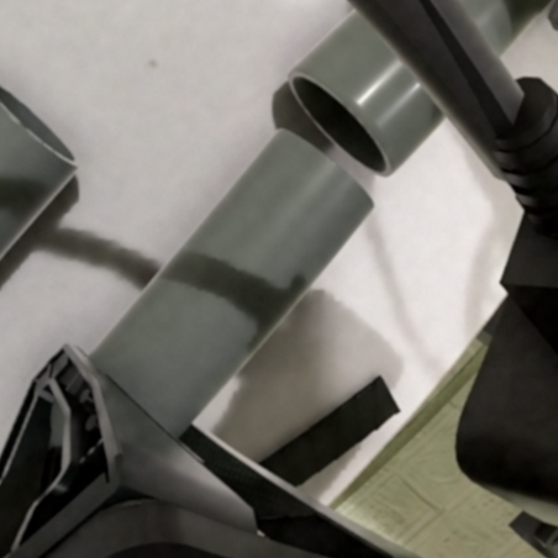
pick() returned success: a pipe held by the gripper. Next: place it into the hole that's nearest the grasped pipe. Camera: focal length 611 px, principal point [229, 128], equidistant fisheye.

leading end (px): [326, 168]
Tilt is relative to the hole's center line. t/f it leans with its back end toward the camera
false
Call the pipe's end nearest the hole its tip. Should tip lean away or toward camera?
away
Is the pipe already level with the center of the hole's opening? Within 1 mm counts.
no
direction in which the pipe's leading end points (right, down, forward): [0.64, -0.76, 0.10]
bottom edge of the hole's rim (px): [383, 170]
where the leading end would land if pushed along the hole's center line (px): [356, 138]
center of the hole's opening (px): [339, 124]
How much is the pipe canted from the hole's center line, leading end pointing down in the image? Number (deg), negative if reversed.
-7
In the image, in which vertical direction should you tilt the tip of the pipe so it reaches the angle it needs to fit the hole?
Down
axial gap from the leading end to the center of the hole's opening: 0.009 m
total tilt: 7 degrees
